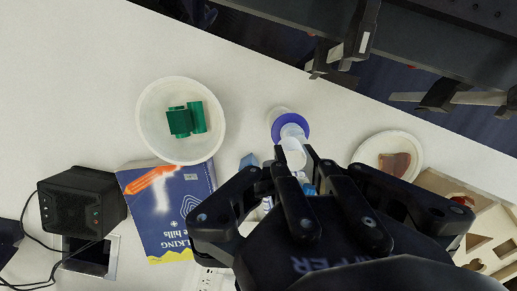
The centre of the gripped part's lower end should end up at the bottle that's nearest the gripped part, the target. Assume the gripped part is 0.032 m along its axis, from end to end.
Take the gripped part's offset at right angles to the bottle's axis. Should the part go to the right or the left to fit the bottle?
It should go to the right.
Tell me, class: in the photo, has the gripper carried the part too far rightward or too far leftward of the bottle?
It has carried it too far leftward.
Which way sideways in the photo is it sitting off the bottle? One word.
left
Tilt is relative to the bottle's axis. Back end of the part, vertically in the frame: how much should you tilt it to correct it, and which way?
4°, up
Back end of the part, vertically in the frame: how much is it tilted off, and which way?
4°, down
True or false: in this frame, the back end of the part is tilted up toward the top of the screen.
False
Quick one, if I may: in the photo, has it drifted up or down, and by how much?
Down, 4.3 mm
